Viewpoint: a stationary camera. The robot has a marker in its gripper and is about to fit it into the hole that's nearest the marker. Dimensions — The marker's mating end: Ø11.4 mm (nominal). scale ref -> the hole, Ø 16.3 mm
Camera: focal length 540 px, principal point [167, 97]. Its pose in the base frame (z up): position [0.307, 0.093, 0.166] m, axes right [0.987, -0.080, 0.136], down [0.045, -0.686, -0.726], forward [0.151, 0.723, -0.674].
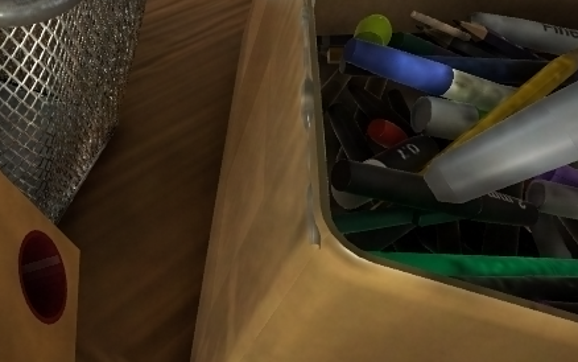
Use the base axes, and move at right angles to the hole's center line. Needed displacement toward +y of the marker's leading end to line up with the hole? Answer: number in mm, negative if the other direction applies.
1
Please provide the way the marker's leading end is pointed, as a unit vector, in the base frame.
[-0.72, -0.05, -0.69]
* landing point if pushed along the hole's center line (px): [60, 292]
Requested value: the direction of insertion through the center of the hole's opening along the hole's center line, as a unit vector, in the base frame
[-0.87, 0.00, -0.50]
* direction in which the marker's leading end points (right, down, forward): [-0.80, 0.50, 0.32]
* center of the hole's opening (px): [44, 275]
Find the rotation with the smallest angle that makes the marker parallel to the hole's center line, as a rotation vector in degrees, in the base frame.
[1, 14, -2]
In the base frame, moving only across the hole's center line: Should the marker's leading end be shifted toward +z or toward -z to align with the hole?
+z
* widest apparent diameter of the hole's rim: 84 px
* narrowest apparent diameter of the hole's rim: 41 px
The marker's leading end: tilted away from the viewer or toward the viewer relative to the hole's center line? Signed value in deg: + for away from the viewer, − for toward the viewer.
10
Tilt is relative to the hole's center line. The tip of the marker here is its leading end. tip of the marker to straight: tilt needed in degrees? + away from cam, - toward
-10°
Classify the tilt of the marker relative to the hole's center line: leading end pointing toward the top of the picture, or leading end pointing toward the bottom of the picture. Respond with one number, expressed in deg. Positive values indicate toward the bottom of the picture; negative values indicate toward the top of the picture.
9
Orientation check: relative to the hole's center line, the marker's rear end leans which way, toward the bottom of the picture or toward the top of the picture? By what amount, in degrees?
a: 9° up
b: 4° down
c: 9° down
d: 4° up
a
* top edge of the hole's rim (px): [36, 235]
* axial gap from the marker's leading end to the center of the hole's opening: 75 mm
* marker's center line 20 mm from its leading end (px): [544, 136]
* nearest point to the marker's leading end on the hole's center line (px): [426, 164]
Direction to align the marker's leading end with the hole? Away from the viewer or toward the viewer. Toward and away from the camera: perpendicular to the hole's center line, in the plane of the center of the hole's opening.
toward
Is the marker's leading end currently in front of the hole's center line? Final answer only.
no
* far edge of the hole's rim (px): [62, 271]
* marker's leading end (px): [430, 188]
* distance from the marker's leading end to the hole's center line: 7 mm
